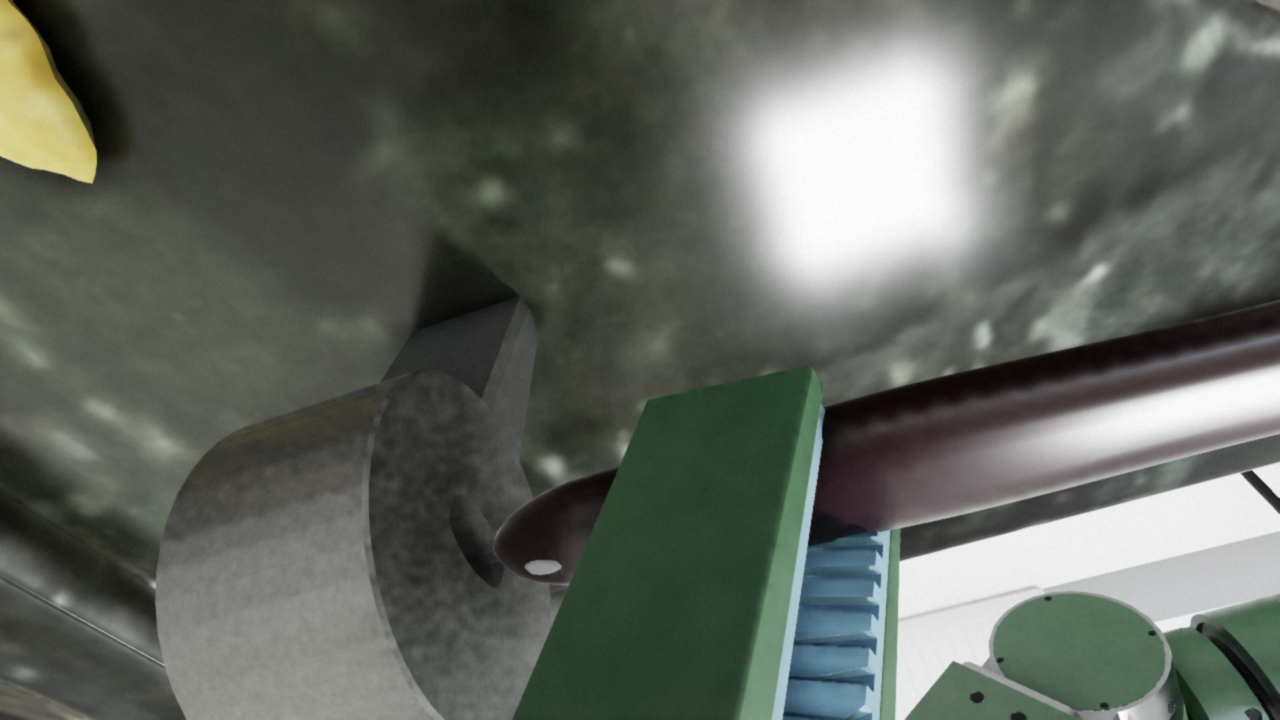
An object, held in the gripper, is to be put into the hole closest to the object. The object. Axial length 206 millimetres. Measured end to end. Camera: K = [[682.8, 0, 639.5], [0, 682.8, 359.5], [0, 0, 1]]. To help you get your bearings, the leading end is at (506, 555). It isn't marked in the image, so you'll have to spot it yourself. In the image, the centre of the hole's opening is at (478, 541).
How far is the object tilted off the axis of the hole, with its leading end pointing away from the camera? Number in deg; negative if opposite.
20

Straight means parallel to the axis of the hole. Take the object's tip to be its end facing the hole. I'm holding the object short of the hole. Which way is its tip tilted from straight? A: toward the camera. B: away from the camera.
B

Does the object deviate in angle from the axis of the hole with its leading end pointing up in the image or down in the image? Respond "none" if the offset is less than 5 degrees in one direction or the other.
none

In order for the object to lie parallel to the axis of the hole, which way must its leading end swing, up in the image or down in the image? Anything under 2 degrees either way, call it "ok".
ok

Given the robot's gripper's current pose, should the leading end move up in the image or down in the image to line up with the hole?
Up

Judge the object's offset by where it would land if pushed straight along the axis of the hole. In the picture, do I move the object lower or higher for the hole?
Move it higher in the picture.
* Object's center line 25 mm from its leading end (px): (629, 524)
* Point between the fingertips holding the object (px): (773, 460)
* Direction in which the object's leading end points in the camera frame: [-0.82, 0.32, 0.48]
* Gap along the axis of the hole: 4.5 mm
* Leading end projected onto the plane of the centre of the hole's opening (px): (481, 561)
